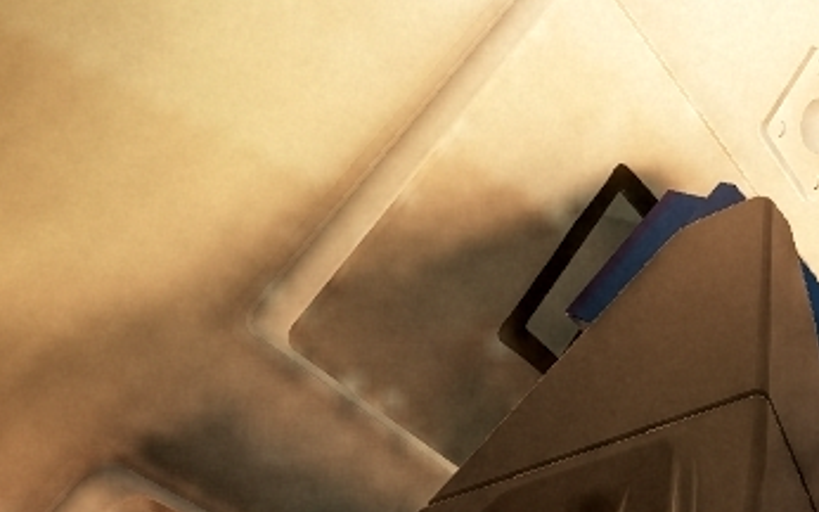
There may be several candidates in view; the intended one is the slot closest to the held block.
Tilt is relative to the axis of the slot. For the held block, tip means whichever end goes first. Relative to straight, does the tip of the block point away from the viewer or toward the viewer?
away
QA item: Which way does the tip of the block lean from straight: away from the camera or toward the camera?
The tip leans 8° away from the camera.
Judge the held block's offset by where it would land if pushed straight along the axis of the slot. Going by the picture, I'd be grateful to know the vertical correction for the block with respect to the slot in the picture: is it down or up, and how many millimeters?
Down, 2 mm
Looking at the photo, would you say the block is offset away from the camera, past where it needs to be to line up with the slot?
Yes
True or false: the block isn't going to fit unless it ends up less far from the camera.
True
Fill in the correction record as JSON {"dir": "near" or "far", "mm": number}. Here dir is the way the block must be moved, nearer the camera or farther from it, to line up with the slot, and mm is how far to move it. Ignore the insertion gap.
{"dir": "near", "mm": 2}
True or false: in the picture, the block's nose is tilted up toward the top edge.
True
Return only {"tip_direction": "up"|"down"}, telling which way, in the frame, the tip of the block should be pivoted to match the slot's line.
{"tip_direction": "down"}
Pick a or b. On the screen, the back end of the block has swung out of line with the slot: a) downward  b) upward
a
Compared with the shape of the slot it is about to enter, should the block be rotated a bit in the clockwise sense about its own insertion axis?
No
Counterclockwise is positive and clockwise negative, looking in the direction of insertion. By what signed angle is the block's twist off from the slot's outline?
-3°
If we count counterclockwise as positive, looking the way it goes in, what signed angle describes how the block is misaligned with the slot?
-3°
